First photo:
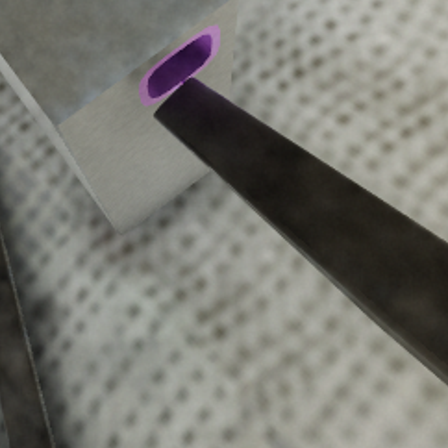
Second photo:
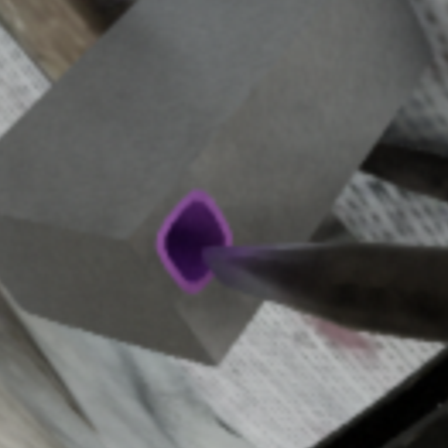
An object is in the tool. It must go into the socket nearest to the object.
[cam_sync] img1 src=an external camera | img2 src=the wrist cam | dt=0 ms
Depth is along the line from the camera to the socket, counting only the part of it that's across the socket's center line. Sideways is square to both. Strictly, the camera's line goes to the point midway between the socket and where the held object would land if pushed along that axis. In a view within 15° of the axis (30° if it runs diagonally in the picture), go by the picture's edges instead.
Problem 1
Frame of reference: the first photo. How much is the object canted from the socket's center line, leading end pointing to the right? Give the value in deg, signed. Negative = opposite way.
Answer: -9
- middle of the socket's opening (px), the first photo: [180, 67]
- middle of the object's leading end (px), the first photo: [173, 97]
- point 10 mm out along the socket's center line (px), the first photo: [244, 132]
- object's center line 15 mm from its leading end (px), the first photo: [293, 191]
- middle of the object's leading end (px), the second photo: [217, 266]
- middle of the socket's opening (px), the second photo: [195, 241]
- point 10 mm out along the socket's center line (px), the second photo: [251, 250]
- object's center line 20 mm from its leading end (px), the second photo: [319, 280]
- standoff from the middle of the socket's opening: 2.7 mm
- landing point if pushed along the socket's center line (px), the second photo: [202, 264]
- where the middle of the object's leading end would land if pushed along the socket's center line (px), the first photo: [157, 80]
